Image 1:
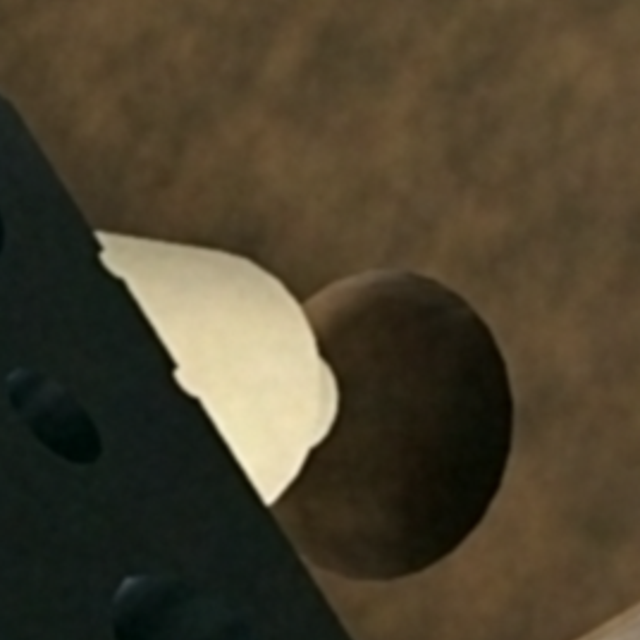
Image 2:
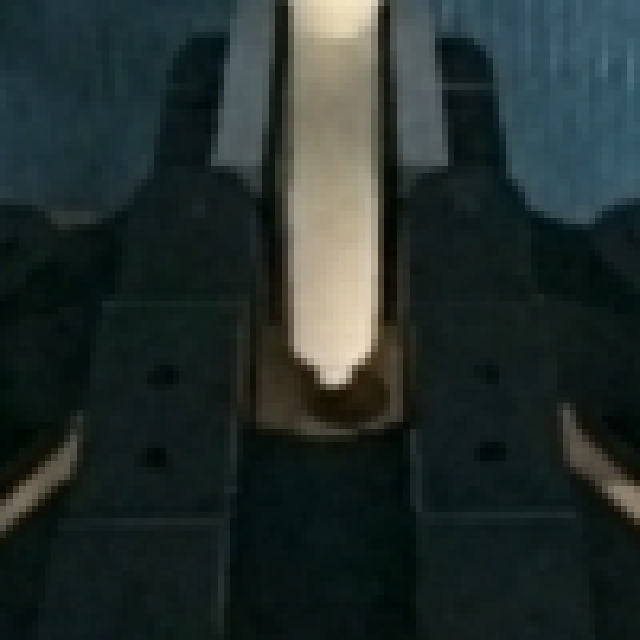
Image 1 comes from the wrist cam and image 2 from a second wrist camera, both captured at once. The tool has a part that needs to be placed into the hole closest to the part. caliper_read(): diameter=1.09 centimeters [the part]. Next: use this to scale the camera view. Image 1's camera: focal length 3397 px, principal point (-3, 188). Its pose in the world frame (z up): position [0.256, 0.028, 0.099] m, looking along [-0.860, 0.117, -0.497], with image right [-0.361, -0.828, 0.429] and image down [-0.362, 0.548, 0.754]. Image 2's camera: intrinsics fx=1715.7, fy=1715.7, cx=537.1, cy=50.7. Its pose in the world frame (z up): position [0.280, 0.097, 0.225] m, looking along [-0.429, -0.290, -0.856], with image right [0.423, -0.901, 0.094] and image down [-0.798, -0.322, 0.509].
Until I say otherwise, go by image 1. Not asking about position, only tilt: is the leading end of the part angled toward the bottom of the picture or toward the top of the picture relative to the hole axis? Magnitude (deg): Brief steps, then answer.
Leading end at (299, 400)
10 mm back along its center line: (155, 385)
If it were straight, that would be at (156, 372)
The difference has a component of 13.0 px toward the bottom of the picture
At about 26.04 px/mm, that's 13.0 / 26.04 = 0.5 mm
Its rear end leans asin(0.5 / 10) = 3° that way, so its leading end points toward the top of the picture
Answer: up, 3 deg

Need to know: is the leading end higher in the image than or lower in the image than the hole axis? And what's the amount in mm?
higher, 0.4 mm

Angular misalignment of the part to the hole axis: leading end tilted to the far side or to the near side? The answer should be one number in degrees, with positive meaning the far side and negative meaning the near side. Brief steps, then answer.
If it were straight, the part would be seen about 34° from end-on
It's seen about 34° from end-on
Its rear end leans 34 - 34 = 0°
Answer: 0

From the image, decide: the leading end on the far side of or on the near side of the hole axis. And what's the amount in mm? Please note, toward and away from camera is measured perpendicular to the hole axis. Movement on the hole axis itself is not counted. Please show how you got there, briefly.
Image 1: leading end at (299, 400), hole at (376, 424)
Image 2: leading end at (333, 377), hole at (345, 396)
Let g be the gap along the axis, d the offset away from image 1's camera, and s the offset downward in image 1
s ≈ -0.4 mm
In image 1 it looks 3.2 mm out along the axis: 0.54 g + 0.84 d = 3.2
In image 2 it looks -1.8 mm across the axis (right is positive): -0.7 d - 0.71 s = -1.8
Solving: g = 1.3 mm, d = 3.0 mm
Answer: far side, 3.0 mm
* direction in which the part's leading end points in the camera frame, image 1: [0.62, 0.11, 0.78]
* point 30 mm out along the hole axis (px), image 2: (354, 220)
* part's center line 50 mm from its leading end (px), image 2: (334, 77)
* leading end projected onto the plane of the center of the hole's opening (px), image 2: (333, 384)
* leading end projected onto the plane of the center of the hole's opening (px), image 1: (318, 404)
